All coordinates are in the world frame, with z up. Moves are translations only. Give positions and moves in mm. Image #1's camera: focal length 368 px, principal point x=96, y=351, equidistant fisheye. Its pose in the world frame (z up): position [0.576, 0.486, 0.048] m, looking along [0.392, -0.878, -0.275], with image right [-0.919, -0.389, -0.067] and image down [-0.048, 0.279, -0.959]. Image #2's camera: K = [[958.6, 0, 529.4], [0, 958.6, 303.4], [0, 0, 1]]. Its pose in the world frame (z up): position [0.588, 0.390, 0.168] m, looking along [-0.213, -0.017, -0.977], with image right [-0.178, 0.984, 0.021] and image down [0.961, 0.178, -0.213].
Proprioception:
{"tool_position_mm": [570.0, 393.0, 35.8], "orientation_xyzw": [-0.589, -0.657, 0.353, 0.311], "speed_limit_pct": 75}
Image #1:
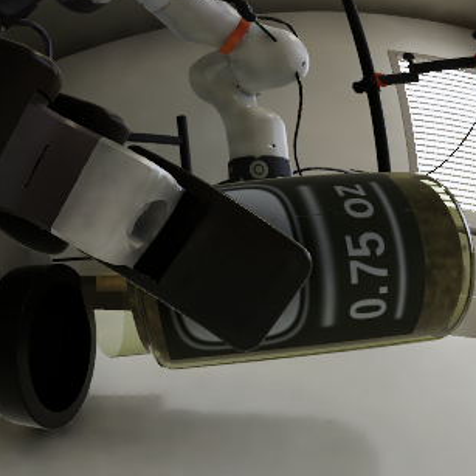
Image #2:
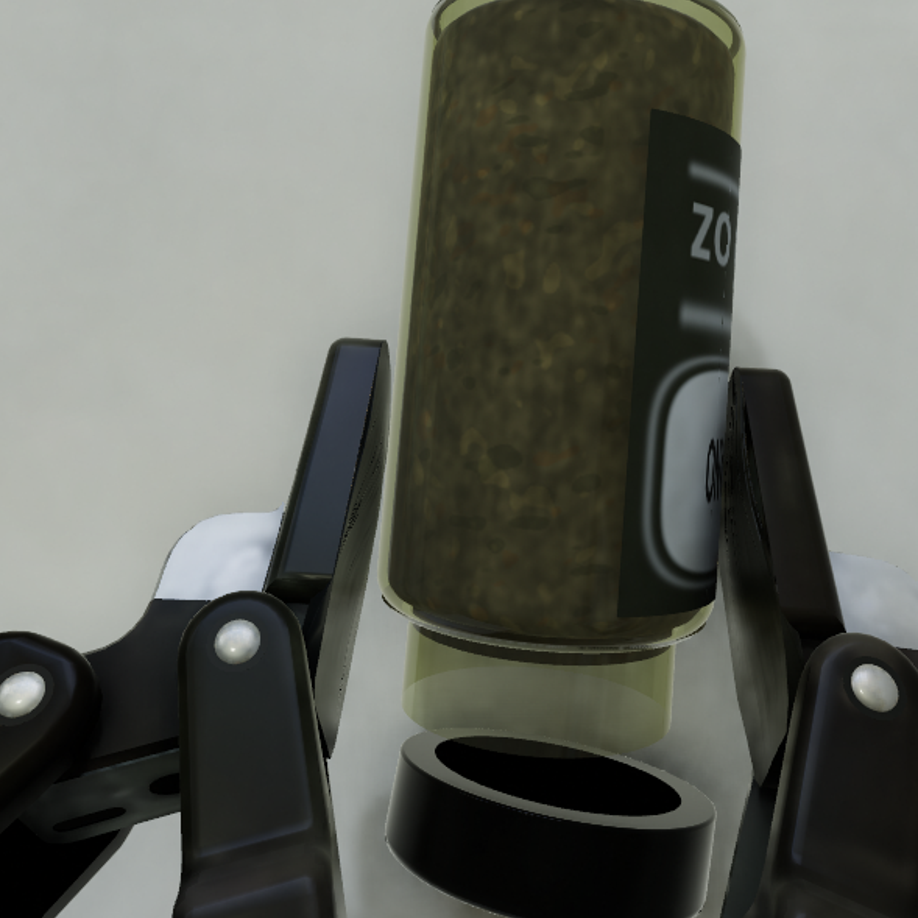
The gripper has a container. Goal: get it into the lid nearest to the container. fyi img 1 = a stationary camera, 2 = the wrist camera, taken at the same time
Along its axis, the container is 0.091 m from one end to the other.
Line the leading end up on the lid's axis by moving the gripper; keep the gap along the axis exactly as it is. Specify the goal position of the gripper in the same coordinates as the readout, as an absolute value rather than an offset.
[570.1, 398.3, 21.8]
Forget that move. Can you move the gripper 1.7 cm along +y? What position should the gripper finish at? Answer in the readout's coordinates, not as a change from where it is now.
[570.0, 410.0, 35.8]
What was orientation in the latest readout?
[-0.589, -0.657, 0.353, 0.311]
